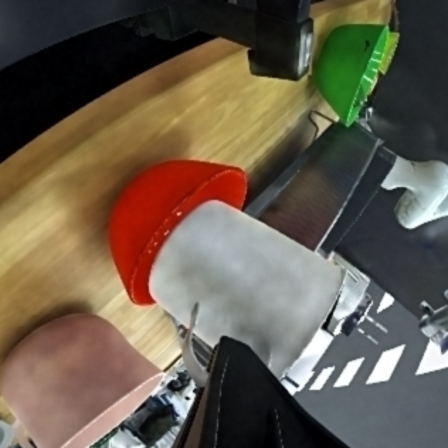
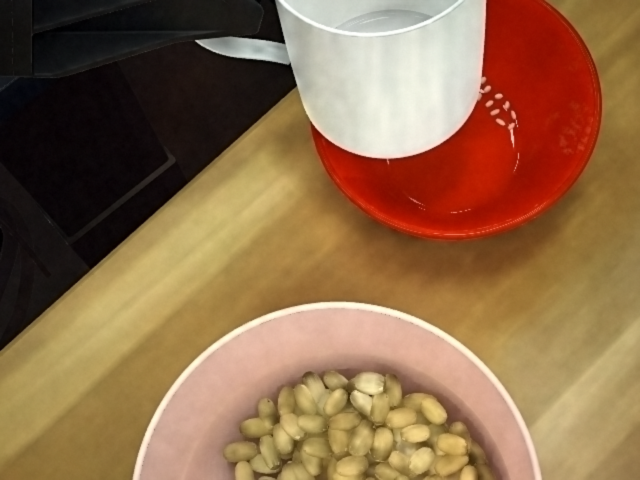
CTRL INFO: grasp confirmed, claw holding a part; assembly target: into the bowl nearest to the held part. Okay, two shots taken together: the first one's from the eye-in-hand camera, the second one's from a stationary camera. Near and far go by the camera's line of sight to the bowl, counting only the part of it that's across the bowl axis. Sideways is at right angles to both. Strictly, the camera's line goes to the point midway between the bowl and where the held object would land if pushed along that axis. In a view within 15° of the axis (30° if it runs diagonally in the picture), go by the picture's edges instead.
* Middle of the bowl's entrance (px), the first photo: (193, 242)
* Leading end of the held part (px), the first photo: (187, 250)
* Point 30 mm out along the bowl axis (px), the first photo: (229, 270)
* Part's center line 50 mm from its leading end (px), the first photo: (260, 299)
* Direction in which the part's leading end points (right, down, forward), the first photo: [-0.74, -0.47, 0.48]
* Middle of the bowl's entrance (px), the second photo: (452, 101)
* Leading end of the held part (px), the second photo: (390, 85)
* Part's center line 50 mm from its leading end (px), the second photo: (381, 1)
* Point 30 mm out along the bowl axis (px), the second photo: (452, 61)
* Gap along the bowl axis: 7.5 mm
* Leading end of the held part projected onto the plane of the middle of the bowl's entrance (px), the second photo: (391, 94)
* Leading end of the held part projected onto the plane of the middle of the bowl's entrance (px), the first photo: (177, 242)
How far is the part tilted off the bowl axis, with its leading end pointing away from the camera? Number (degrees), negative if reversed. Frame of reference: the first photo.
3.0
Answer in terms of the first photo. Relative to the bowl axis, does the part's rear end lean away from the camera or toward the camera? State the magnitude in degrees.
Toward, 3.0 degrees
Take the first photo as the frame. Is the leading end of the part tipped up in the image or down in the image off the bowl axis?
Down
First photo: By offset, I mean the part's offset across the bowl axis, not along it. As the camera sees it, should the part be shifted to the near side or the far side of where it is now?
the far side
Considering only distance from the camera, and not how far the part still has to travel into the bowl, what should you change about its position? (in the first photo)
Move it farther from the camera
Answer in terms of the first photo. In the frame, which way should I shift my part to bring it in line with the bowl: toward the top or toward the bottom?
top
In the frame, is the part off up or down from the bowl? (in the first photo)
down
